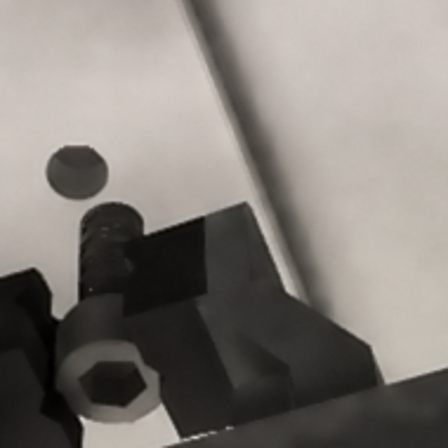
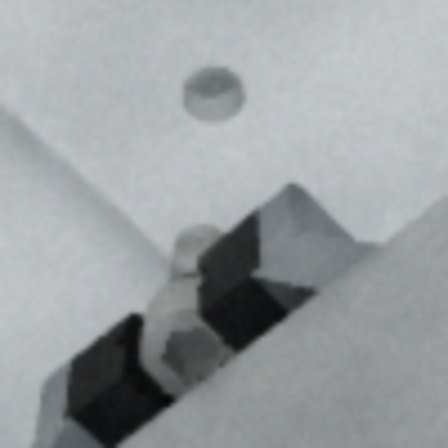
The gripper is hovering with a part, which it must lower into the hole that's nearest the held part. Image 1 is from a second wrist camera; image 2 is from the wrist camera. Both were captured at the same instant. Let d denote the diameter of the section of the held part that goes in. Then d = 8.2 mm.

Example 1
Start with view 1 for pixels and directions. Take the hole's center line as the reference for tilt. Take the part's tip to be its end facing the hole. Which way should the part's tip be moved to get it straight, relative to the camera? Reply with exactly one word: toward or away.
away
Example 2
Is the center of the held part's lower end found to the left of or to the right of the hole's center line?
Right
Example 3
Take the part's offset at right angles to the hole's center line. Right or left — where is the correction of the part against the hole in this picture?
Left
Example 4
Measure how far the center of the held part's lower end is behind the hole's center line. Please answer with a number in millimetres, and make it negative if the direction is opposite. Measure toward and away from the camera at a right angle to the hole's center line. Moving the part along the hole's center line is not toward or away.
-8.4
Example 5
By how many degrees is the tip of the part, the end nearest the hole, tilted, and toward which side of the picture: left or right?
3° to the left
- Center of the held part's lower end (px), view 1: (111, 225)
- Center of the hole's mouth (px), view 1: (77, 172)
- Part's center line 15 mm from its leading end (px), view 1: (112, 304)
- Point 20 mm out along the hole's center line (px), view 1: (68, 246)
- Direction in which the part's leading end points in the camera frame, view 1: [0.00, -0.49, 0.87]
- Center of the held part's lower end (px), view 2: (203, 252)
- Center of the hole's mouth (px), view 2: (213, 96)
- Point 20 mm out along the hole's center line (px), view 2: (222, 161)
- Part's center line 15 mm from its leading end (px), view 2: (199, 303)
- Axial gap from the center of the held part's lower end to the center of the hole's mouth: 27.5 mm
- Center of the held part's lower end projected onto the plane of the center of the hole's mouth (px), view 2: (194, 155)
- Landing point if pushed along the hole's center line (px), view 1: (119, 125)
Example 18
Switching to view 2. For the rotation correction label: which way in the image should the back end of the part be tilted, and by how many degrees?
Right, 4°
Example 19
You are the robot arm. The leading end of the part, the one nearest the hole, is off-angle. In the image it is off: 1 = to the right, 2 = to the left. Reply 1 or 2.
1
